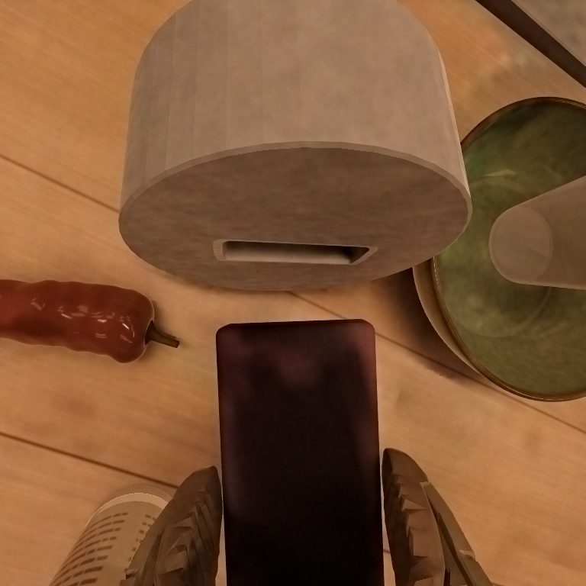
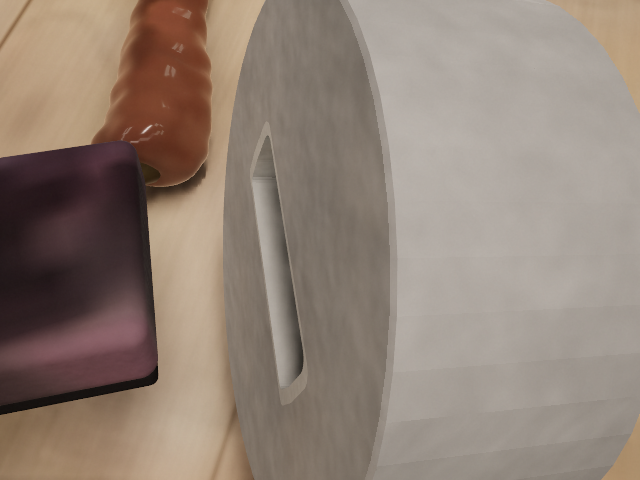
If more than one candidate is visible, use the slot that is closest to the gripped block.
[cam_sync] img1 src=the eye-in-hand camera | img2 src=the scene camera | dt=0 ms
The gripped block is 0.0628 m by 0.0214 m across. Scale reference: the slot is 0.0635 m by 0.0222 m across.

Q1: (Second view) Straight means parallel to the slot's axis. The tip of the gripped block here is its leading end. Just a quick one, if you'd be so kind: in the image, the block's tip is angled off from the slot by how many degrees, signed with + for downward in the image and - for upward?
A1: -9.0°
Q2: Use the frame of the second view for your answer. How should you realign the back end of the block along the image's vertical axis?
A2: Tilt it up
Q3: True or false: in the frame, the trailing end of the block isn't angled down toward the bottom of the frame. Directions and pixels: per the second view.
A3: False
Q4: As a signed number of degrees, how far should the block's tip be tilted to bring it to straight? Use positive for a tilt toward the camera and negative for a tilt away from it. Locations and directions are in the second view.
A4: -11.4°
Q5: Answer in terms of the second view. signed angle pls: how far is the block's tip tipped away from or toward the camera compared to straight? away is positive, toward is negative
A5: -11.4°
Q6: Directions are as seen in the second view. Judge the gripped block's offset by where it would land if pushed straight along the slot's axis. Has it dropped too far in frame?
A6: No
